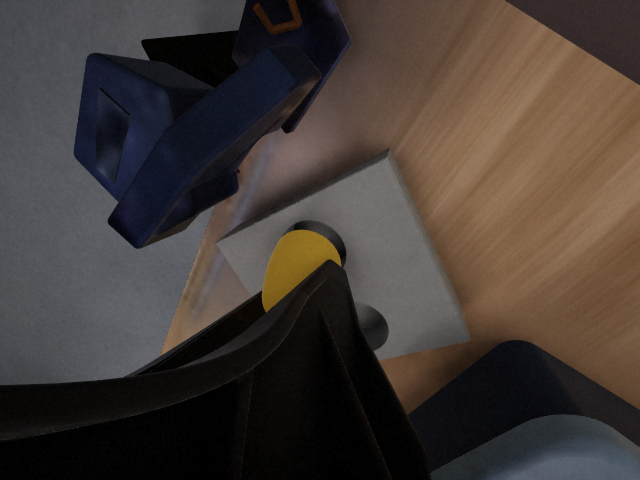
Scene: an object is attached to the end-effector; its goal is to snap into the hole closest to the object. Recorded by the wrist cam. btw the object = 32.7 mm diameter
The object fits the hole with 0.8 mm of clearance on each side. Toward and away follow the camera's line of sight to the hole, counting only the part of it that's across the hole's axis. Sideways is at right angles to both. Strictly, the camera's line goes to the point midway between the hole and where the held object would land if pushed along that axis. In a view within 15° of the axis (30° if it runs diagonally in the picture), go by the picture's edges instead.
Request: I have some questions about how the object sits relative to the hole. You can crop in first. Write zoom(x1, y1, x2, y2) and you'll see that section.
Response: zoom(260, 190, 400, 330)
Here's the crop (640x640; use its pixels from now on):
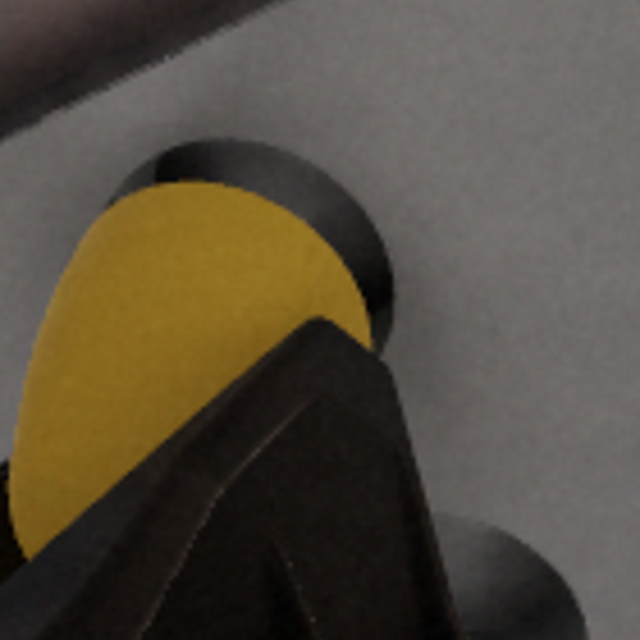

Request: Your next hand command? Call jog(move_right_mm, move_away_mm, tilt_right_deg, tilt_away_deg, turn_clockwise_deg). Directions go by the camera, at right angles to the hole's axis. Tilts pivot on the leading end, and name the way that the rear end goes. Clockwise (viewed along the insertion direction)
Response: jog(0.0, 0.5, 1, -4, 0)

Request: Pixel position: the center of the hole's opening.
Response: [240, 285]

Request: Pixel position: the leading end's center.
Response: [218, 322]

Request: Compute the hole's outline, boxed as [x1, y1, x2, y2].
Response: [92, 139, 394, 420]

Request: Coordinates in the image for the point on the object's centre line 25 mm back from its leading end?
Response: [126, 466]

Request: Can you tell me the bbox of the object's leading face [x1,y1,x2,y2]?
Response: [72, 178, 372, 452]

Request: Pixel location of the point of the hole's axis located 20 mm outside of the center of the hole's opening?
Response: [184, 377]

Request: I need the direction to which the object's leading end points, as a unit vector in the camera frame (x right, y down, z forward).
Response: [0.29, -0.45, 0.84]

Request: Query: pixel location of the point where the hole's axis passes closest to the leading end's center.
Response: [216, 325]

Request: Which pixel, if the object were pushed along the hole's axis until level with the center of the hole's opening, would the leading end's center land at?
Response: [242, 282]
